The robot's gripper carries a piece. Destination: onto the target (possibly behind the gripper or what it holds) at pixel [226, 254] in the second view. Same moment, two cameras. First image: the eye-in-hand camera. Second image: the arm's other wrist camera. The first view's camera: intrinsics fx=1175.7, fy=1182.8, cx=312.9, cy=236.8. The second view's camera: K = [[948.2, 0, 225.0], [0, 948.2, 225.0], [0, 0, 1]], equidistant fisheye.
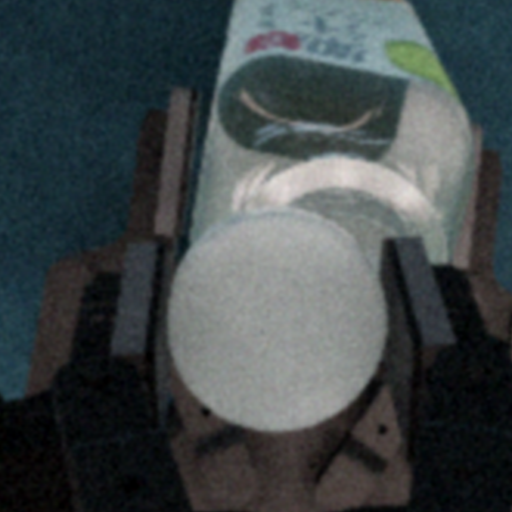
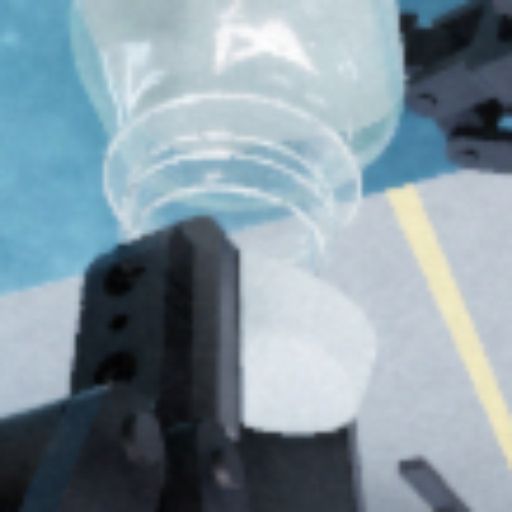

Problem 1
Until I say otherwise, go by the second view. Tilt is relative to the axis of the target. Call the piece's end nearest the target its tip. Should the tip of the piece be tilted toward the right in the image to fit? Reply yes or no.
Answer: no
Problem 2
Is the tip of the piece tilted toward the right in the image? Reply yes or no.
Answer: yes
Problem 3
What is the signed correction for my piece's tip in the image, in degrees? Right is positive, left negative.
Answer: -15°
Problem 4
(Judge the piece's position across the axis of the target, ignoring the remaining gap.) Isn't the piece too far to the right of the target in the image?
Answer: Yes
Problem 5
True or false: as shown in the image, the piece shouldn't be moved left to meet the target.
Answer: False
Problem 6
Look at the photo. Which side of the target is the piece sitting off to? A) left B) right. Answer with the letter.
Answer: B
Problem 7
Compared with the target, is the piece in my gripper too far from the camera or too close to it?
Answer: It's too far from the camera.
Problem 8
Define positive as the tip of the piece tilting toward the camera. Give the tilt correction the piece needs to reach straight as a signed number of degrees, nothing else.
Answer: -5
